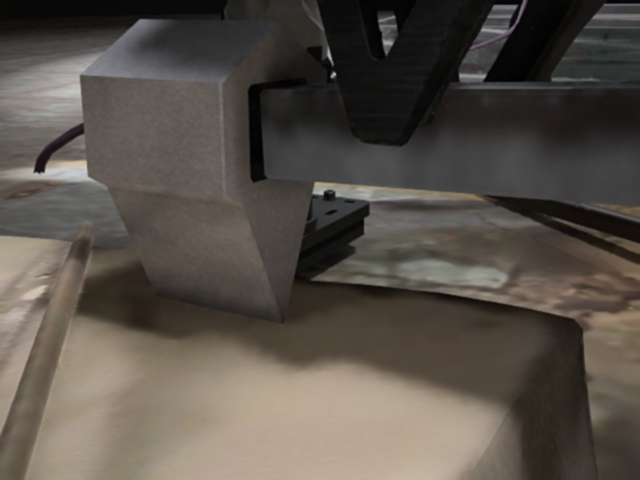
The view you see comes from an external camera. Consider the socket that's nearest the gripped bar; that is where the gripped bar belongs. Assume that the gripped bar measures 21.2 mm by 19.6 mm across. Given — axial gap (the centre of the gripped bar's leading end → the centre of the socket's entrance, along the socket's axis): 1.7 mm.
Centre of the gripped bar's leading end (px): (292, 129)
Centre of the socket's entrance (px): (279, 128)
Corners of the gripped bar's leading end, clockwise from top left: (259, 90), (318, 83), (322, 165), (264, 178)
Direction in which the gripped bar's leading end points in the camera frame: [-0.79, -0.10, 0.60]
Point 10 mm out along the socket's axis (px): (316, 131)
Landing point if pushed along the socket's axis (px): (286, 129)
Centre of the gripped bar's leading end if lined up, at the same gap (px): (286, 128)
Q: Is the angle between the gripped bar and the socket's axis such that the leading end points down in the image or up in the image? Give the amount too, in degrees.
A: 2° down
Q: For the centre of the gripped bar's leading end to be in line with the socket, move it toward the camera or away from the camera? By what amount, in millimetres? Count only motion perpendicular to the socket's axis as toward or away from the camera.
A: 3 mm toward
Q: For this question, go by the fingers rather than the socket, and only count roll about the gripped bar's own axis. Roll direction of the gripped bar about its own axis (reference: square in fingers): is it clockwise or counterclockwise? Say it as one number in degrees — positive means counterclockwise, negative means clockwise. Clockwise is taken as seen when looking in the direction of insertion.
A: 21
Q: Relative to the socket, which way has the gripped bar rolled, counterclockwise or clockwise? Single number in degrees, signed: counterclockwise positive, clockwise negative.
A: -1
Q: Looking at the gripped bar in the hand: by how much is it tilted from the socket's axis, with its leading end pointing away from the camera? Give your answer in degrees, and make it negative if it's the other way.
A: 6
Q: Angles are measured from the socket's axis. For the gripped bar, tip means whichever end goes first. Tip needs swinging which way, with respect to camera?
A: Toward the camera.
